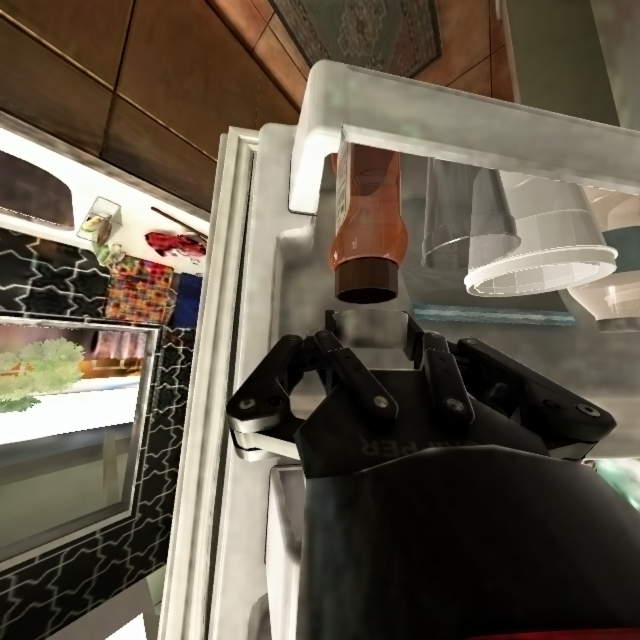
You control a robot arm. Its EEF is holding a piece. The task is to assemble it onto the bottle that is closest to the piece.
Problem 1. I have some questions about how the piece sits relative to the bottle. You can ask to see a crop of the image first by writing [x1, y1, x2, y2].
[310, 260, 430, 380]
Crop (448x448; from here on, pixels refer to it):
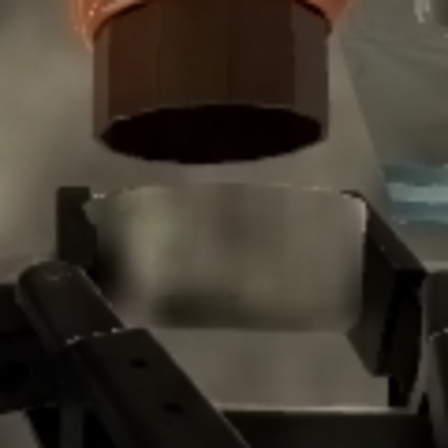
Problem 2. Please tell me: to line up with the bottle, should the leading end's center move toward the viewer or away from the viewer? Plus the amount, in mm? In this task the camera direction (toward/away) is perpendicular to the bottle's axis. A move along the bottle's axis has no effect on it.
Hard to tell from this view: probably between 4 mm toward and 9 mm away. I'd look again from closer, or from another side.
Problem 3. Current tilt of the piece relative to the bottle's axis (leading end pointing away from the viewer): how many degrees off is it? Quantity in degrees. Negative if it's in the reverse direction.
-1
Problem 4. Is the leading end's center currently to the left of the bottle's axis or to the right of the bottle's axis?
Right
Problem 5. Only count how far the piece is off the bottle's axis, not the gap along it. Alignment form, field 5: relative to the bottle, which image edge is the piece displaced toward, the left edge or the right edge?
Right edge
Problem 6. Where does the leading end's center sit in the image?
[218, 208]
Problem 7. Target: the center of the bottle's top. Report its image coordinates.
[207, 138]
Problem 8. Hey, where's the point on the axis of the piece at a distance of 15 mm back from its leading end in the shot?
[218, 283]
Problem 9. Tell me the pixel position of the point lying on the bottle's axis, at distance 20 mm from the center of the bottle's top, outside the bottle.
[208, 234]
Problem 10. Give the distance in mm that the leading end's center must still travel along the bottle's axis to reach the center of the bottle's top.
15 mm
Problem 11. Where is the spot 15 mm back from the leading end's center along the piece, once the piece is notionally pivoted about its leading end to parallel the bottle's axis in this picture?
[219, 283]
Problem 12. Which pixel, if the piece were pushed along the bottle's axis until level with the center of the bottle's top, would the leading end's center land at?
[218, 135]
